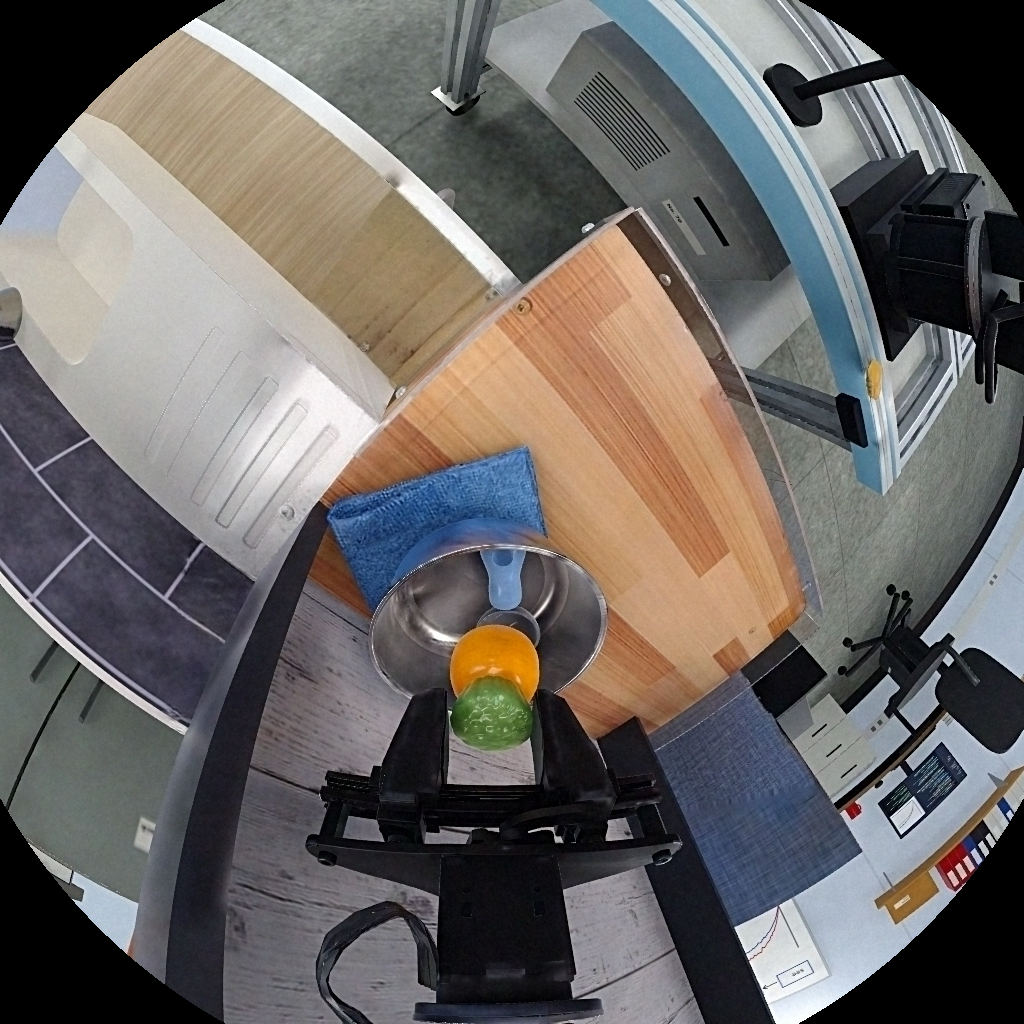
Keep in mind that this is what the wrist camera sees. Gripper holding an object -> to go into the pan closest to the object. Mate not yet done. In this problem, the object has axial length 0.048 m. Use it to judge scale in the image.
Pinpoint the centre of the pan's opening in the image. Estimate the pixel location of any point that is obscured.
(493, 647)
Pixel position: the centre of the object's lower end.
(495, 654)
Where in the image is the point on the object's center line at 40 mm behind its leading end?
(493, 717)
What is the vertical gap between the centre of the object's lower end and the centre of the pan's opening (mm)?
5.9 mm
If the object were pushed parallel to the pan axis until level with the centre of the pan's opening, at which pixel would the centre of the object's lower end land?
(493, 645)
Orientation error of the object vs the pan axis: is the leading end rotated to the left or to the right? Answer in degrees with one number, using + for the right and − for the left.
8
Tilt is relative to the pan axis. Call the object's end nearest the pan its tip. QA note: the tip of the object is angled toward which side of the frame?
Right
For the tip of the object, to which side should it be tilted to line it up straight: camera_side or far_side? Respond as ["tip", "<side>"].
["tip", "camera_side"]
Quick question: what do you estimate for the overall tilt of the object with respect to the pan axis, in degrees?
14°
